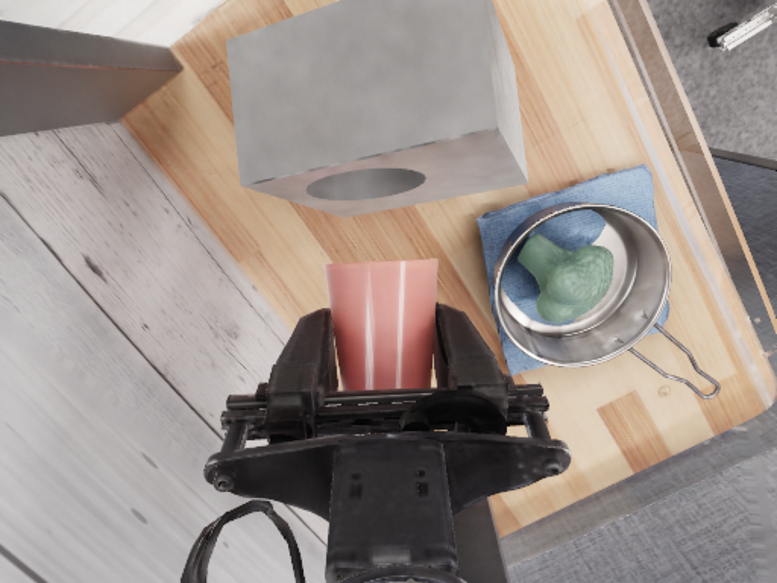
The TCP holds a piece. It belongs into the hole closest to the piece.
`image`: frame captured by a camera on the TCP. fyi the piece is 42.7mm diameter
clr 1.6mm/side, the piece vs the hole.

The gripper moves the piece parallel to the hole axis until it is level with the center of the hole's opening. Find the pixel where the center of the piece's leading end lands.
[372, 183]
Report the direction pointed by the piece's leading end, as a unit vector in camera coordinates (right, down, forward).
[-0.05, -1.00, -0.05]
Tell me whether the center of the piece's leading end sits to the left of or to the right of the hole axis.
Right
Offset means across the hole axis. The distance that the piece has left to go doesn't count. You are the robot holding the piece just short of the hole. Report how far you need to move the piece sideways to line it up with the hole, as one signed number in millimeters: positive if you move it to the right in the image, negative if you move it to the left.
-2.5 mm
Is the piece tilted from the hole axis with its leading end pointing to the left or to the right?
Right
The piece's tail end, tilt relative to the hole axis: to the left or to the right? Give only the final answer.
Left
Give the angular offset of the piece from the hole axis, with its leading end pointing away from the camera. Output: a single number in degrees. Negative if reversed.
-5
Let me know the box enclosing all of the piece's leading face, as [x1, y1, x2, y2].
[323, 258, 438, 264]
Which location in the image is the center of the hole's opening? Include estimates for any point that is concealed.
[366, 185]
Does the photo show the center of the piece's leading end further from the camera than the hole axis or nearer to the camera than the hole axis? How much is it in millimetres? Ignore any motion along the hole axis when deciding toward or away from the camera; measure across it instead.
Can't tell exactly from this view: probably between 12.0 mm nearer and 2.0 mm nearer. I'd look again from closer, or from another side.
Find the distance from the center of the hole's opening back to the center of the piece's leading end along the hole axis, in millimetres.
29.7 mm
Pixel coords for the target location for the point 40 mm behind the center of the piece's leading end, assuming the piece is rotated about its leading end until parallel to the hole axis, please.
[392, 368]
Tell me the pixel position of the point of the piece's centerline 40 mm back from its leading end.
[385, 367]
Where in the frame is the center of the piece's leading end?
[380, 261]
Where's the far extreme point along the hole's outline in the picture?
[367, 199]
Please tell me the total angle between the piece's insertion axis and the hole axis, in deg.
6°
